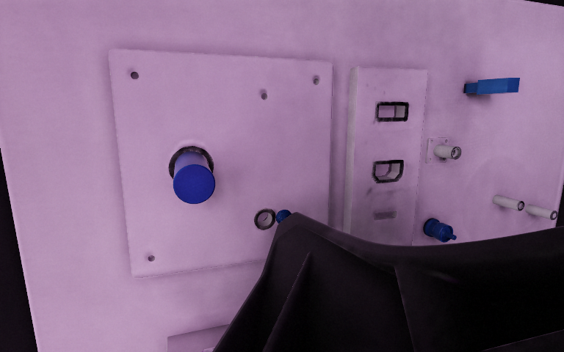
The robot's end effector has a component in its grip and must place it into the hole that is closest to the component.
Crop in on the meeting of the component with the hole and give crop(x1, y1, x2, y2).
crop(220, 160, 320, 260)
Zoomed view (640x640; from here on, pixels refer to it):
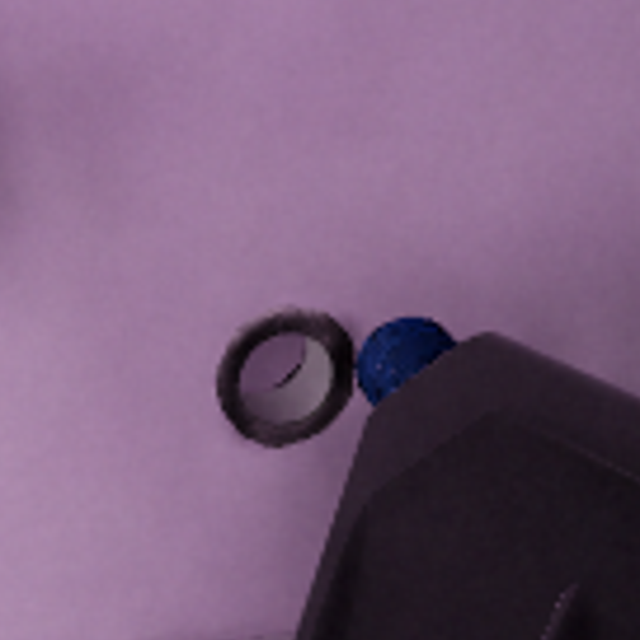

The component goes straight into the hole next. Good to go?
Not yet. Move the component 3.2 mm to the left and 9.0 mm toward the bottom of the picture. Then guide it straight in.

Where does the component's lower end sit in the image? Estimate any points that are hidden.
[404, 361]

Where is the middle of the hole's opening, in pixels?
[286, 380]

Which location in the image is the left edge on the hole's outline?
[238, 385]

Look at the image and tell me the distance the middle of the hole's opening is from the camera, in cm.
17.5 cm

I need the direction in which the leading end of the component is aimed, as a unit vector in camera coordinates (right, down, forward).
[-0.29, -0.23, 0.93]

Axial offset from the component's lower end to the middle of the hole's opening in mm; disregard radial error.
23.1 mm

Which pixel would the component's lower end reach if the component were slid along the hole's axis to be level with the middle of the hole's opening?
[321, 278]
